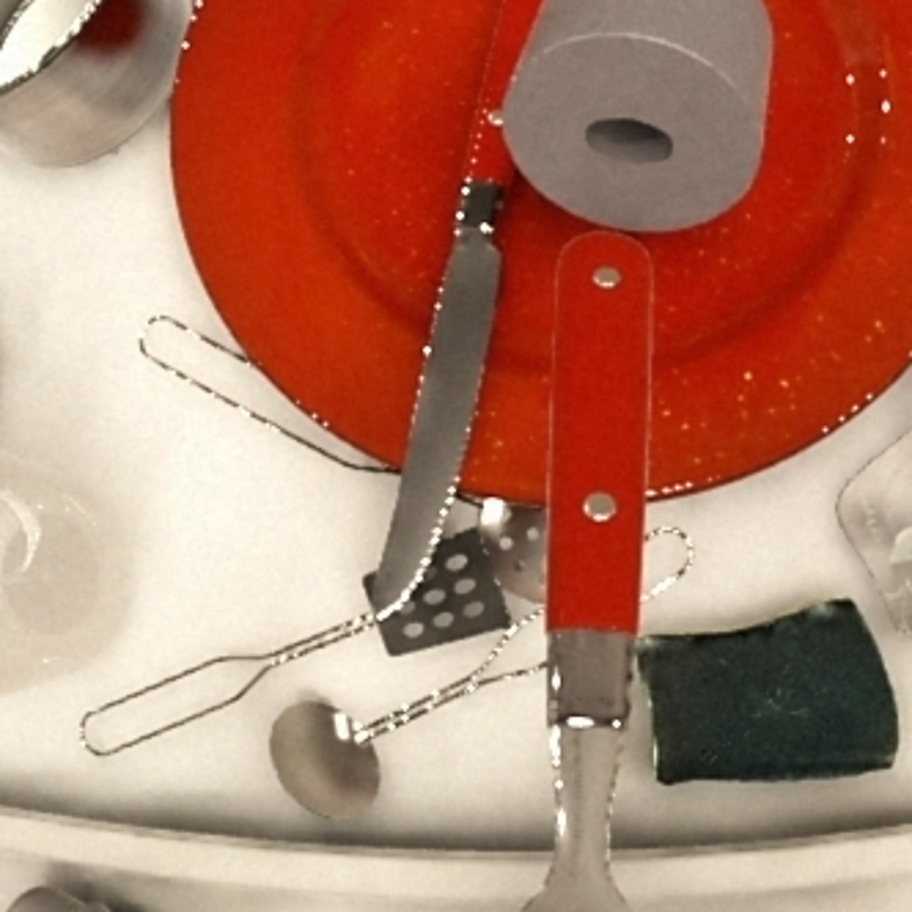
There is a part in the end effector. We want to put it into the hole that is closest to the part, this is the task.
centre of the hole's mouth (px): (629, 141)
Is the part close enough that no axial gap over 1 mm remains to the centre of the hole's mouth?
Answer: no
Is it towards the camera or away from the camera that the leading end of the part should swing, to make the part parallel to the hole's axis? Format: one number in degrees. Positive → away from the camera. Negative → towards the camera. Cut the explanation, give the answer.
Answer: -6.8
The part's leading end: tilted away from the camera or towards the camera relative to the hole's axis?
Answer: away
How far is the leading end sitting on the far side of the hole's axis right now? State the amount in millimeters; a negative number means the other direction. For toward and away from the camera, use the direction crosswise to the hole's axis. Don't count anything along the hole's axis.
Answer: -4
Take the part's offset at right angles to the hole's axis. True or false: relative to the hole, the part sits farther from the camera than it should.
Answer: False
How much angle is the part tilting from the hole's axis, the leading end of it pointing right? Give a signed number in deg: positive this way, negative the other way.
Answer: -8.2
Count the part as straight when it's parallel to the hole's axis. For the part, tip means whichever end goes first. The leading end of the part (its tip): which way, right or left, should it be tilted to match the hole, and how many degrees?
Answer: Right, 8.2°
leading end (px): (605, 239)
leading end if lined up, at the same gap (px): (600, 252)
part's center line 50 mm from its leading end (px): (598, 437)
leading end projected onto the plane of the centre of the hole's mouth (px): (633, 127)
